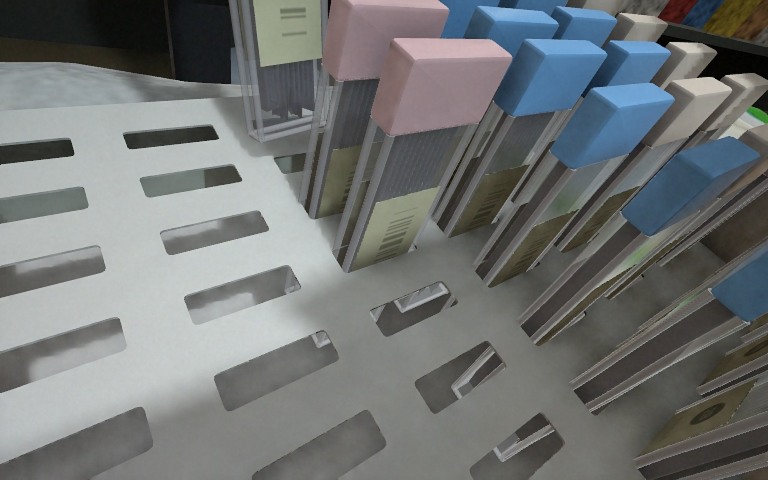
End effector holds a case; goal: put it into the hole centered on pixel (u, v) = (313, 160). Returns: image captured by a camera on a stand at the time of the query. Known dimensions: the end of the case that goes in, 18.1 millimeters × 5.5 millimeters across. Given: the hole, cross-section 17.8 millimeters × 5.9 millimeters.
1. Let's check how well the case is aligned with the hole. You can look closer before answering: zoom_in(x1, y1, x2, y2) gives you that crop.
zoom_in(160, 0, 390, 230)
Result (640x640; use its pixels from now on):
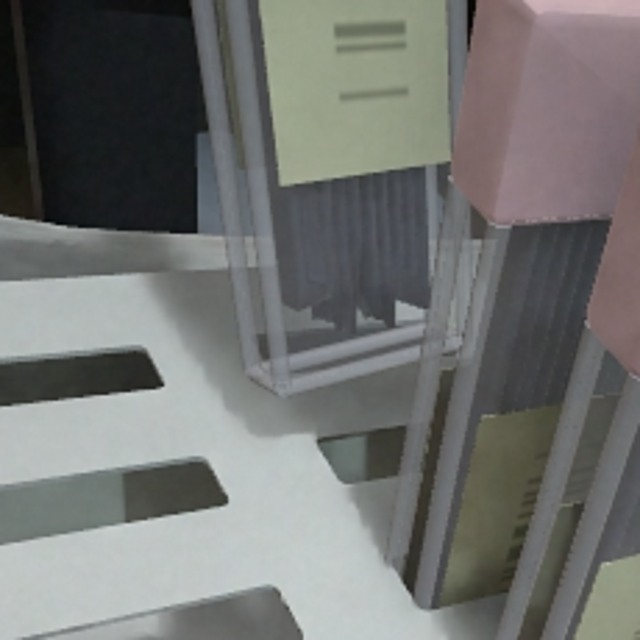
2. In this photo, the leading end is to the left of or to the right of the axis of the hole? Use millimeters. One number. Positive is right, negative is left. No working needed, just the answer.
-5.9
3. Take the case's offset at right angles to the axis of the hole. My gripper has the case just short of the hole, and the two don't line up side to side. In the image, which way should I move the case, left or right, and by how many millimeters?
Right, 5.9 mm
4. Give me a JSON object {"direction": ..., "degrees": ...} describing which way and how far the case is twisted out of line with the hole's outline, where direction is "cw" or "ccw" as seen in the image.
{"direction": "ccw", "degrees": 11.1}
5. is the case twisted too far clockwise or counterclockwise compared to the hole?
counterclockwise
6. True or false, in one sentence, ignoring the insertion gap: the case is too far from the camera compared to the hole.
True, it is too far from the camera.
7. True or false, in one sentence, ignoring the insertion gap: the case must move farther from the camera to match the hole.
False, it must not move farther from the camera.
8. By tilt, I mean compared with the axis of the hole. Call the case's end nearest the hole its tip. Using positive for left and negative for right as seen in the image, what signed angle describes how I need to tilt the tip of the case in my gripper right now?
11.2°
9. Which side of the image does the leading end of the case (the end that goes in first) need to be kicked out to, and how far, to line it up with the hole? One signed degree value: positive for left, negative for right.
11.2°
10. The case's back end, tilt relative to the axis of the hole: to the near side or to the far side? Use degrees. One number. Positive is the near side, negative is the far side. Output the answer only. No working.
-12.6
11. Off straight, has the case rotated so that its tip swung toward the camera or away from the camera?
Toward the camera
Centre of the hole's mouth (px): (428, 445)
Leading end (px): (364, 362)
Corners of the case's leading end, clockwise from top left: (240, 378), (434, 328), (476, 348), (281, 402)
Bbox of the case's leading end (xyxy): [240, 328, 476, 402]
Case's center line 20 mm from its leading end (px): (341, 76)
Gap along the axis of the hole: 6.1 mm
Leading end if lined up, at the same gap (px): (439, 385)
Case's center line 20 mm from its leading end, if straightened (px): (395, 105)
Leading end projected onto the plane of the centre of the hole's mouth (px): (356, 425)
